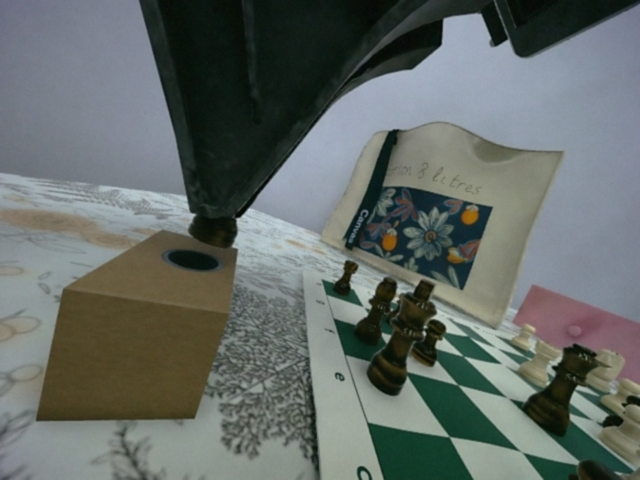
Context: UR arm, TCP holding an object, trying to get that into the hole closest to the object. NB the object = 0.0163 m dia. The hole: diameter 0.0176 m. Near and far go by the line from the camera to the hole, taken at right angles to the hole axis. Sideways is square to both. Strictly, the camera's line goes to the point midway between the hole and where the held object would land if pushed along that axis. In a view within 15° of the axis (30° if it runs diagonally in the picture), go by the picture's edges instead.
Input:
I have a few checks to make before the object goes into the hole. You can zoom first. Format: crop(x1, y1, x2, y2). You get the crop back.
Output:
crop(110, 190, 250, 330)
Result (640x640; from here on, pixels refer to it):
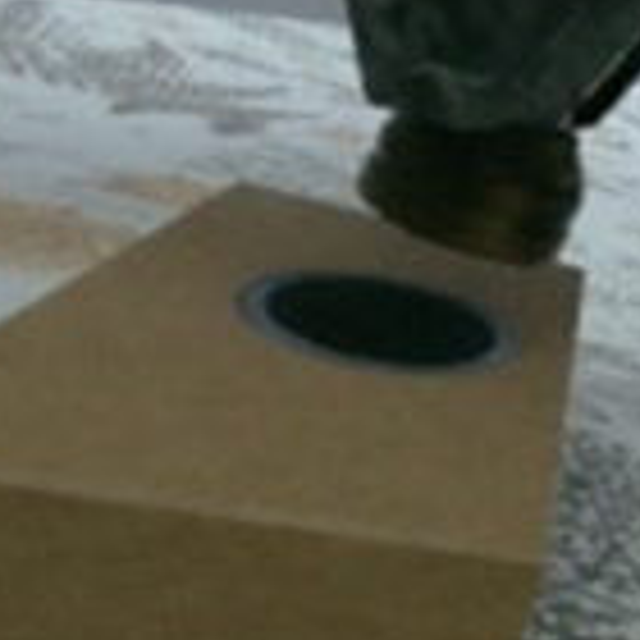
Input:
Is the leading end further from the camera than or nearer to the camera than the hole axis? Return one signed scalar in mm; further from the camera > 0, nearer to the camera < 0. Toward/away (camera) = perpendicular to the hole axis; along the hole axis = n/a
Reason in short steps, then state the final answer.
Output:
Leading end at [460, 222], hole at [386, 319]
Gap along the axis ≈ 10.5 mm
Pushed straight in, it lands at [424, 339]
Its miss has a component of 12.0 px nearer to the camera
Scale that way ≈ 4.52 px/mm
Offset = 12.0 / 4.52 = 2.7 mm
Final answer: -2.7
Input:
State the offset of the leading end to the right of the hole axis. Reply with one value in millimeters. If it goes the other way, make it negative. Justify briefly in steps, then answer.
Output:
Leading end at [460, 222], hole at [386, 319]
Gap along the axis ≈ 10.5 mm
Pushed straight in, it lands at [424, 339]
Its miss has a component of 42.2 px to the right
Scale that way ≈ 13.38 px/mm
Offset = 42.2 / 13.38 = 3.2 mm
Final answer: 3.2
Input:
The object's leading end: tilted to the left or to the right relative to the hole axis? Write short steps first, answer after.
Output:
Leading end at [460, 222]
10 mm back along its center line: [510, 112]
If it were straight, that would be at [494, 107]
The difference has a component of 16.7 px to the right
At about 13.67 px/mm, that's 16.7 / 13.67 = 1.2 mm
Its top leans asin(1.2 / 10) = 7° that way, so its leading end points to the left
Final answer: Left
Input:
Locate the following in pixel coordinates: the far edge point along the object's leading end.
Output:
[466, 195]
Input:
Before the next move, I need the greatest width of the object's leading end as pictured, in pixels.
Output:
220
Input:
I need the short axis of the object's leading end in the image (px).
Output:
59
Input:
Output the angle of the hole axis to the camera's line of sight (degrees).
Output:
69
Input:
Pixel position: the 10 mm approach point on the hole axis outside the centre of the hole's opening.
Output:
[419, 209]
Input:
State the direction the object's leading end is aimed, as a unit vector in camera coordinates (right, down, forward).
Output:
[-0.46, 0.88, 0.10]
